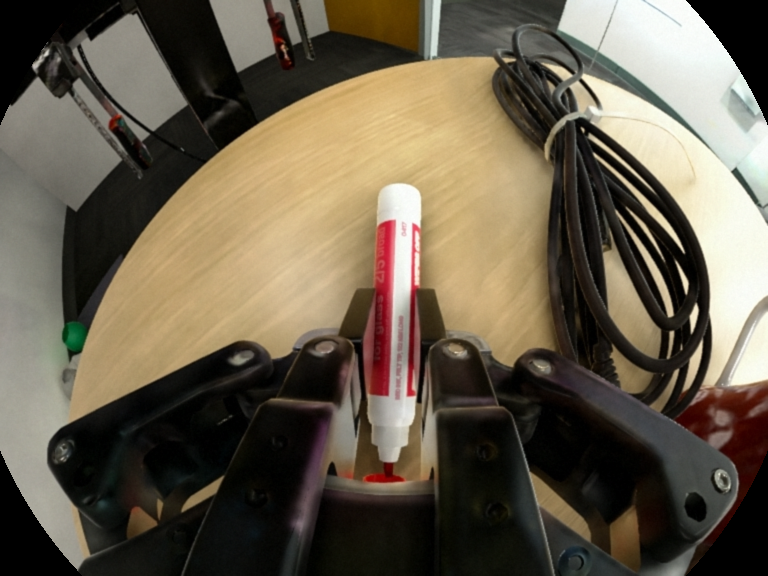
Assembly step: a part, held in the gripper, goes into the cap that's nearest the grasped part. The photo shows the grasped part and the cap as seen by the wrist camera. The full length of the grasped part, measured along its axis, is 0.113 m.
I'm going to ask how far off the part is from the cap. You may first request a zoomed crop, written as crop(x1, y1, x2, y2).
crop(350, 380, 460, 490)
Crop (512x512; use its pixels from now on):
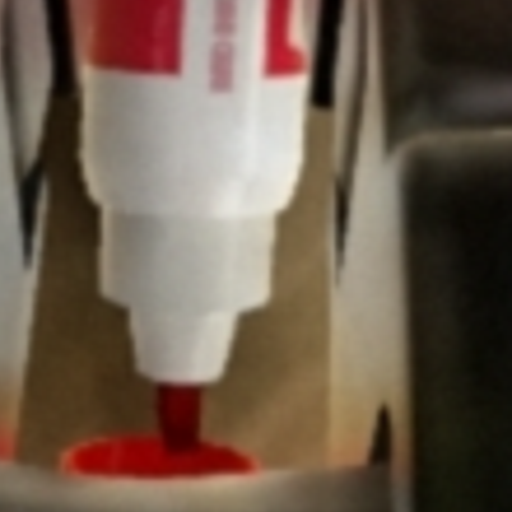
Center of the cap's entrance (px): (161, 465)
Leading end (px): (178, 448)
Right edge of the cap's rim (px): (251, 467)
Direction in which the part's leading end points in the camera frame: [-0.05, 0.96, -0.29]
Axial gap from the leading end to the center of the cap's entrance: 1.4 mm
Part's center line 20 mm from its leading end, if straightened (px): (187, 207)
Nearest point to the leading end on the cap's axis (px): (161, 449)
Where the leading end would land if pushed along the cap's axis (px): (177, 464)
